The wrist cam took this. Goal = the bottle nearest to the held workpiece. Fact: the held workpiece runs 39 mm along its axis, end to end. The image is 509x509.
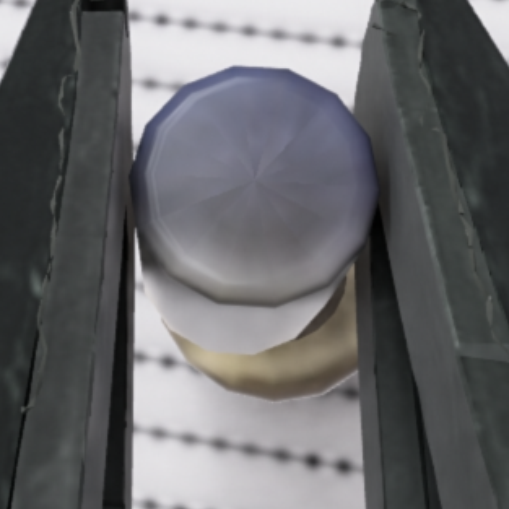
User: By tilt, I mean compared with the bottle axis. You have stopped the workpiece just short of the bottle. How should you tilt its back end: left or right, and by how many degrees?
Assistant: Left, 5°
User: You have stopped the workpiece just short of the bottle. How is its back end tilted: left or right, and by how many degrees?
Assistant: Right, 5°
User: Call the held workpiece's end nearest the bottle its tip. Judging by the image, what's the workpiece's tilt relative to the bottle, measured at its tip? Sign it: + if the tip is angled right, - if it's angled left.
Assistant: -5°
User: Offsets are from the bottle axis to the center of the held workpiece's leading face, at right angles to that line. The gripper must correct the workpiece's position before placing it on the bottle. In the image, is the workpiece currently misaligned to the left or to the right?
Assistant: To the left
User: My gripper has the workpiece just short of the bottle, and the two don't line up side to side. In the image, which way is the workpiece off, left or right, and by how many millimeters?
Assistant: Left, 3.0 mm
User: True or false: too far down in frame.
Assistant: False
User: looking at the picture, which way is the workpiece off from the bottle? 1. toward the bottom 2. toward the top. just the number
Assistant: 2
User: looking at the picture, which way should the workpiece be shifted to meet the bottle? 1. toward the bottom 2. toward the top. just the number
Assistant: 1
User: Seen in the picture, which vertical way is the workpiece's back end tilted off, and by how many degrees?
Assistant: Up, 4°
